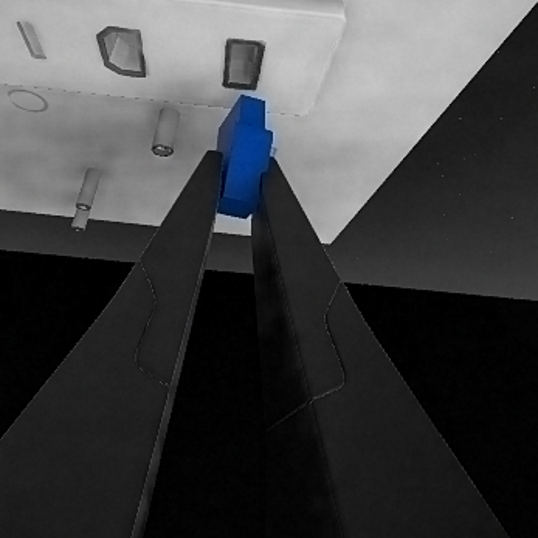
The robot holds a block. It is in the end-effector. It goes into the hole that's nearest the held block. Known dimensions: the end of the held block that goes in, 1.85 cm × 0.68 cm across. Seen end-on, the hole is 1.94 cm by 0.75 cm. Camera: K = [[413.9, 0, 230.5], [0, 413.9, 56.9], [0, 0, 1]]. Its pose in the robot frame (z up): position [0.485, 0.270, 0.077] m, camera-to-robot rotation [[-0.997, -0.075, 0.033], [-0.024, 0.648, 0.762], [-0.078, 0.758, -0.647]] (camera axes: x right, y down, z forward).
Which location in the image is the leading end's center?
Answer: [240, 115]

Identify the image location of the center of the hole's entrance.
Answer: [242, 66]

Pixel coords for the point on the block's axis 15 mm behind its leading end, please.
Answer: [237, 165]

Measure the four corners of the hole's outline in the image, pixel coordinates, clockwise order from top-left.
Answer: [232, 43], [258, 46], [251, 86], [228, 83]

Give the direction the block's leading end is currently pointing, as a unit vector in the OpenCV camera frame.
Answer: [0.07, -0.74, 0.67]

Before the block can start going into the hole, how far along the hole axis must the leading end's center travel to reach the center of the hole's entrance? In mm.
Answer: 18 mm

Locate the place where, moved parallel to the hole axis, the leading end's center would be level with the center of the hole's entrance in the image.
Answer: [244, 65]

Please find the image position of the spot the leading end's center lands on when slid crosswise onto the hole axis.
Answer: [238, 116]

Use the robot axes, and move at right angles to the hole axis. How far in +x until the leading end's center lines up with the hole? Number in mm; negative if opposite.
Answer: +1

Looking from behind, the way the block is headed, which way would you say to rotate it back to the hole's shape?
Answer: Counterclockwise.

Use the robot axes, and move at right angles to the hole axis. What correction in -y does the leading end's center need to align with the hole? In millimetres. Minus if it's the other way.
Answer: 0

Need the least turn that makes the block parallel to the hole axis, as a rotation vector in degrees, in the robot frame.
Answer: [-2, 0, 0]

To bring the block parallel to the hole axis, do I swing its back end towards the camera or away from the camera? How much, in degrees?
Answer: 2° away

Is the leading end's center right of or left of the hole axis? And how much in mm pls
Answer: 1 mm right

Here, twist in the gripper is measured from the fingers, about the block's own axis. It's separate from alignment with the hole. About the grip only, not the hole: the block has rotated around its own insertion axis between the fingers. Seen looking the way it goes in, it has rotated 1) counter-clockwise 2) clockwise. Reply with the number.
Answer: 2

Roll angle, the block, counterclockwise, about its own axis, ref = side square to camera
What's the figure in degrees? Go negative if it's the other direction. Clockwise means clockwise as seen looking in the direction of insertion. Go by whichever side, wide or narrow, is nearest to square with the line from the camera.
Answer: -19

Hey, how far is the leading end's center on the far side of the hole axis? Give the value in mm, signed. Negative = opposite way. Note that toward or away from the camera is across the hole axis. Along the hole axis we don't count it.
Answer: 0
